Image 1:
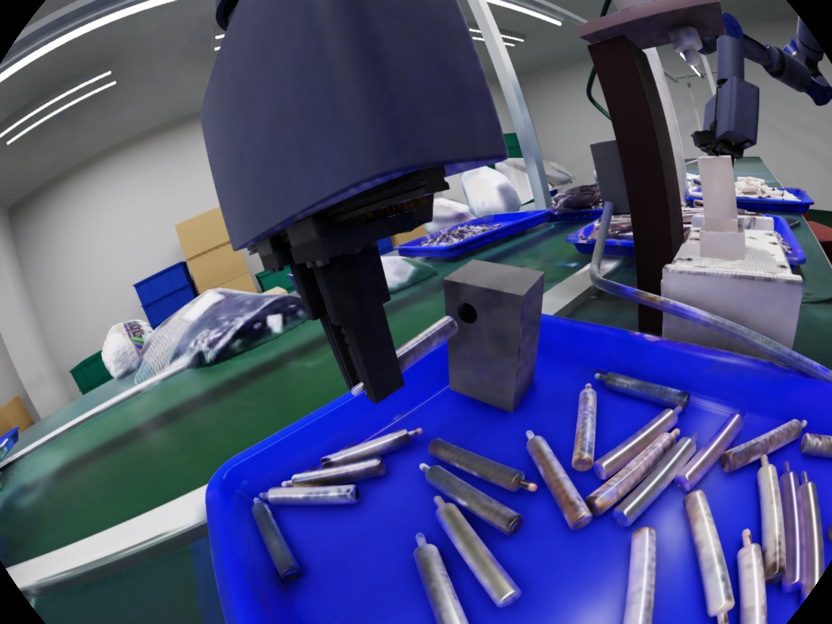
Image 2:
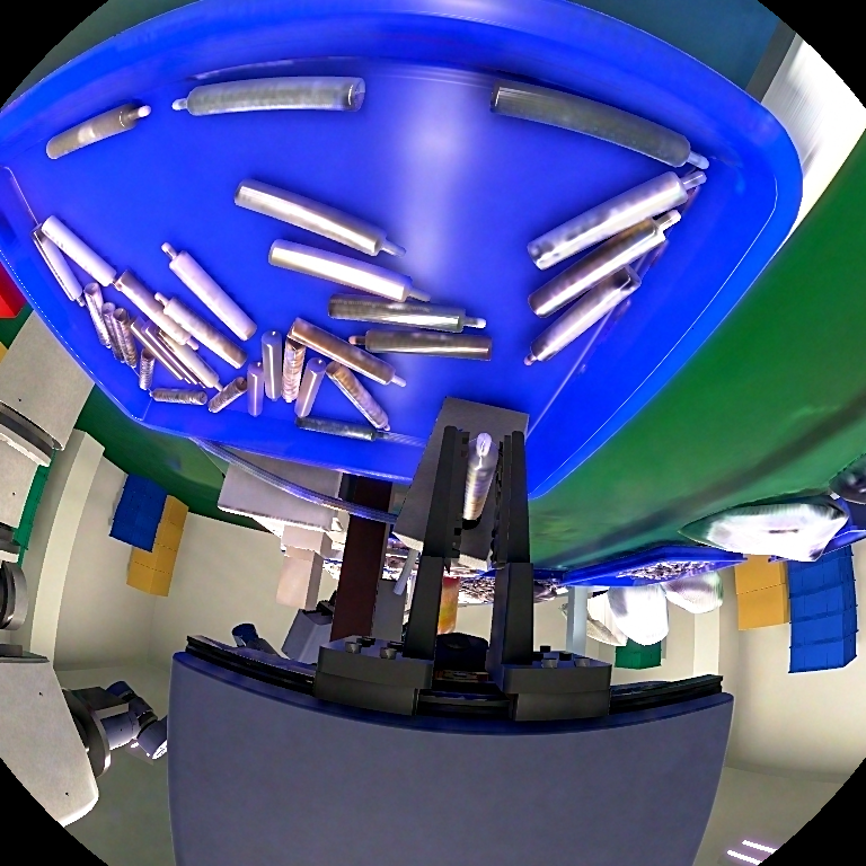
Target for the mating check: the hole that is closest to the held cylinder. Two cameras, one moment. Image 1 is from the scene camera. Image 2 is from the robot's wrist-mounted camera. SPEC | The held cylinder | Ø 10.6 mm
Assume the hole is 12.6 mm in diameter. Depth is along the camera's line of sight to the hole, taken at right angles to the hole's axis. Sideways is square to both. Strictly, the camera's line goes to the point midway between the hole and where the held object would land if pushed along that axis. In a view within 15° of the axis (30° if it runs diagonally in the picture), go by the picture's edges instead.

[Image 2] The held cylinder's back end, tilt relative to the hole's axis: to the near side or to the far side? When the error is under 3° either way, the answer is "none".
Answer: none
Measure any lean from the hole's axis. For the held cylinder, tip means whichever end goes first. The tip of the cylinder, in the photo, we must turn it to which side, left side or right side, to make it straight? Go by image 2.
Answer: right
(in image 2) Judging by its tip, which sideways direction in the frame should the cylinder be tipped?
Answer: Right
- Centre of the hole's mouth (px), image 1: [467, 313]
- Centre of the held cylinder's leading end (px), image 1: [450, 324]
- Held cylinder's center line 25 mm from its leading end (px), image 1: [417, 347]
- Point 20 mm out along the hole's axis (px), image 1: [447, 330]
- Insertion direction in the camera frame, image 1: [0.61, -0.42, 0.67]
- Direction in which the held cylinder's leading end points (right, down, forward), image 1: [0.69, -0.43, 0.58]
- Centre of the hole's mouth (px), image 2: [467, 516]
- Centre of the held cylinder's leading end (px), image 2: [470, 508]
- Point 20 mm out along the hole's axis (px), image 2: [464, 503]
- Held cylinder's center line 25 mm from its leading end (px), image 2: [474, 488]
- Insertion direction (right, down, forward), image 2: [0.15, 0.48, 0.86]
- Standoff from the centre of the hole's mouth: 14 mm
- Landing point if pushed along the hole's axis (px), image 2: [471, 517]
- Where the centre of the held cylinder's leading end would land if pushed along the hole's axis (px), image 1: [464, 312]
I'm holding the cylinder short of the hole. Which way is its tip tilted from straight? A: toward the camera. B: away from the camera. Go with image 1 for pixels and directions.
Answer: A
